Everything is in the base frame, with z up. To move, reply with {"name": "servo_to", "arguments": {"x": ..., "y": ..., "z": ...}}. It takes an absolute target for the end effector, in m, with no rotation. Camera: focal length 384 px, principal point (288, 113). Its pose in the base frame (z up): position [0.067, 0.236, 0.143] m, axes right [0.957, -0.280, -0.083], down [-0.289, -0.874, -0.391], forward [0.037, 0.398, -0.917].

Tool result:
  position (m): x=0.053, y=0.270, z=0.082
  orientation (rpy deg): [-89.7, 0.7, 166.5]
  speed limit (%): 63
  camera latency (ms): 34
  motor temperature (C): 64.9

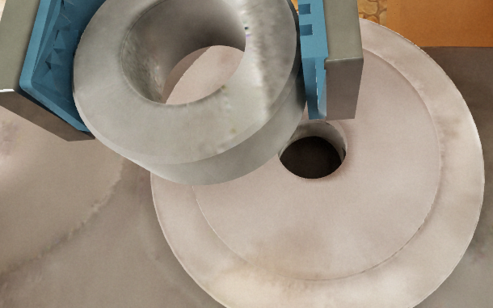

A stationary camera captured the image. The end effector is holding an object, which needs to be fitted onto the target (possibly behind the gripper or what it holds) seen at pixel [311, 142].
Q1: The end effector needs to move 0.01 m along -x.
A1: {"name": "servo_to", "arguments": {"x": 0.043, "y": 0.270, "z": 0.082}}
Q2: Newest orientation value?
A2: [-89.7, 0.7, 166.5]
